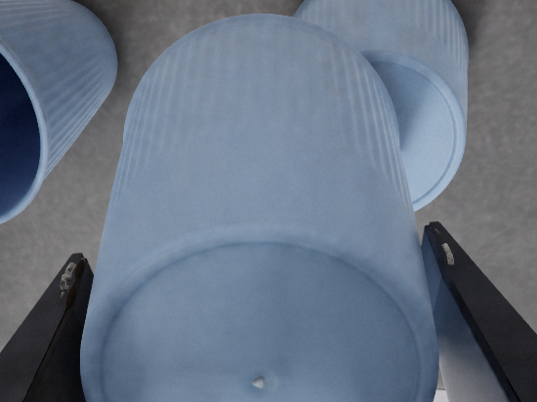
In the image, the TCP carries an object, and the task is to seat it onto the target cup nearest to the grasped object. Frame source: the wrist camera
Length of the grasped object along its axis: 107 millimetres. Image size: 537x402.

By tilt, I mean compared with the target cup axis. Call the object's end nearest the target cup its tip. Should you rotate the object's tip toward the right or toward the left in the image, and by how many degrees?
Toward the right, 8°
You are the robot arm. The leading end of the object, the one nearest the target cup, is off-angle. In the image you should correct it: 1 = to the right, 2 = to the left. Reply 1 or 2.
1
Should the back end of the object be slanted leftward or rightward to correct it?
It should be slanted leftward.
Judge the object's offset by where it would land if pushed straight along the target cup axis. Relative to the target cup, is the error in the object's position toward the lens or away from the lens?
Away from the lens
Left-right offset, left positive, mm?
32.7 mm
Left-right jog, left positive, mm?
-32.7 mm
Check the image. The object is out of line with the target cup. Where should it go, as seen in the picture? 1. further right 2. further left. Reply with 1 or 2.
1
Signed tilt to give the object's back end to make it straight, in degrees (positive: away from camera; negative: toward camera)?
+3°
